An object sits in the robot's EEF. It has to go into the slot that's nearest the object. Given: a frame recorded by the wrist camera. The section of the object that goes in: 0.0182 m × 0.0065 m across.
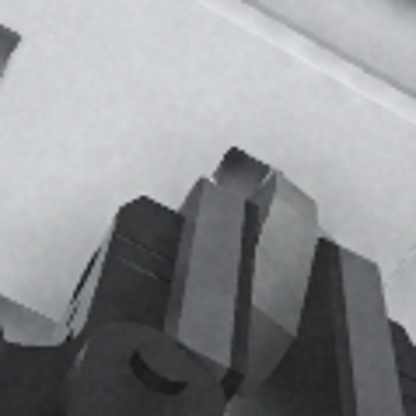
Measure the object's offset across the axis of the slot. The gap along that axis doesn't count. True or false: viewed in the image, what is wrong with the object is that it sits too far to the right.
True
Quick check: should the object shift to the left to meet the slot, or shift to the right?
It should shift to the left.
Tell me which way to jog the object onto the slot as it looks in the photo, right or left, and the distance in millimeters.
Left, 3.7 millimeters
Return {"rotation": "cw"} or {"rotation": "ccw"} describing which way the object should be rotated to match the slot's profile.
{"rotation": "ccw"}
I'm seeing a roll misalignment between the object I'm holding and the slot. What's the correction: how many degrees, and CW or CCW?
10.4° CCW
